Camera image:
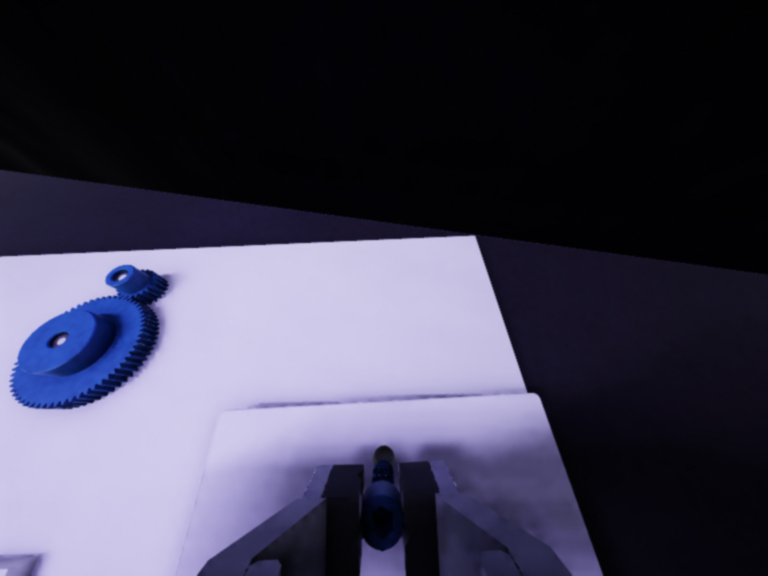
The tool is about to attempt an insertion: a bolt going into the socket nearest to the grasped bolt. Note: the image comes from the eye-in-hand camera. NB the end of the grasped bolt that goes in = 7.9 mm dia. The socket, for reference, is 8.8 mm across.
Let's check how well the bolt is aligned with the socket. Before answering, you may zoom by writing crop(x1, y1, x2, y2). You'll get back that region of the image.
crop(340, 430, 440, 530)
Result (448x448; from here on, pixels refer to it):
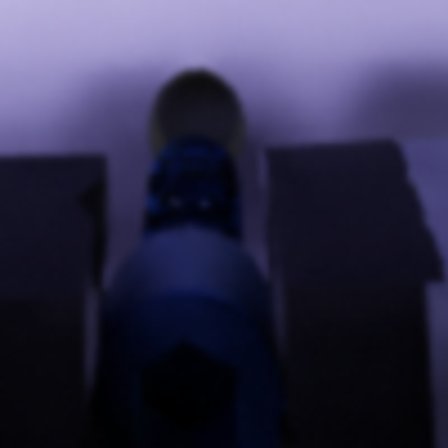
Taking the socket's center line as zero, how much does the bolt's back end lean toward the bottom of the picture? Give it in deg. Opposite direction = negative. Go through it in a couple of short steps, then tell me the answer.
Leading end at (194, 184)
20 mm back along its center line: (189, 330)
If it were straight, that would be at (190, 243)
The difference has a component of 89.8 px toward the bottom of the picture
At about 18.95 px/mm, that's 89.8 / 18.95 = 4.7 mm
Its back end leans asin(4.7 / 20) = 14° that way, so its leading end points toward the top of the picture
Final answer: 14
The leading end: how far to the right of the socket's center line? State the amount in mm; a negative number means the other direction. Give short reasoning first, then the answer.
Leading end at (194, 184), socket at (197, 127)
Gap along the axis ≈ 5.7 mm
Pushed straight in, it lands at (194, 172)
Its miss has a component of 2.3 px left
Scale that way ≈ 10.7 px/mm
Offset = 2.3 / 10.7 = 0.2 mm
Final answer: -0.2
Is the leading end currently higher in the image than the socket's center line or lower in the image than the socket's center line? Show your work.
Leading end at (194, 184), socket at (197, 127)
Gap along the axis ≈ 5.7 mm
Pushed straight in, it lands at (194, 172)
Its miss has a component of 44.9 px toward the bottom of the picture
Scale that way ≈ 13.41 px/mm
Offset = 44.9 / 13.41 = 3.3 mm
Final answer: lower
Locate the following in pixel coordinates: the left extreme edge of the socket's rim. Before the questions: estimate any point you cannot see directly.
(149, 127)
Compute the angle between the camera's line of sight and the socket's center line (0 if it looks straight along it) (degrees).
7°
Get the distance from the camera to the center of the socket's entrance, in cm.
12.0 cm
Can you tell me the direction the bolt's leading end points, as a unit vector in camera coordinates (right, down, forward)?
[0.01, 0.28, 0.96]
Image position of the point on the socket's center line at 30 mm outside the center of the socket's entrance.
(193, 195)
